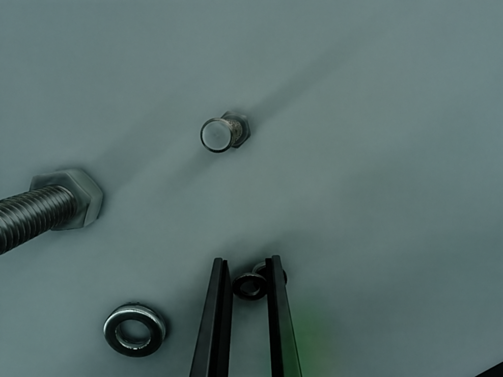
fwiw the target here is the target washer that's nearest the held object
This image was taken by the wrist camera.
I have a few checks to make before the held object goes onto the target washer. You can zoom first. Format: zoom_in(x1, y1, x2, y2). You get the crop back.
zoom_in(190, 230, 310, 350)
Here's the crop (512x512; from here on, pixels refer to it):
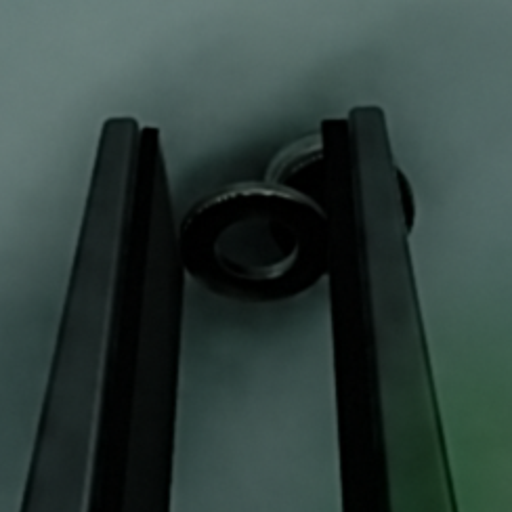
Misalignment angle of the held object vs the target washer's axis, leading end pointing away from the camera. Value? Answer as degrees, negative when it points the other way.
-11.4
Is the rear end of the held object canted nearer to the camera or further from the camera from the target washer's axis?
further
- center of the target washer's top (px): (341, 214)
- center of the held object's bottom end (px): (256, 237)
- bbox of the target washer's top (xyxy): [267, 149, 415, 278]
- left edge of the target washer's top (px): (266, 217)
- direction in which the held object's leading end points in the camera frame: [0.01, -0.44, 0.90]
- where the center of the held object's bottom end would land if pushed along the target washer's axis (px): (256, 216)
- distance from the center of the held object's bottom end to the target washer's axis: 11 mm
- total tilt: 11.4°
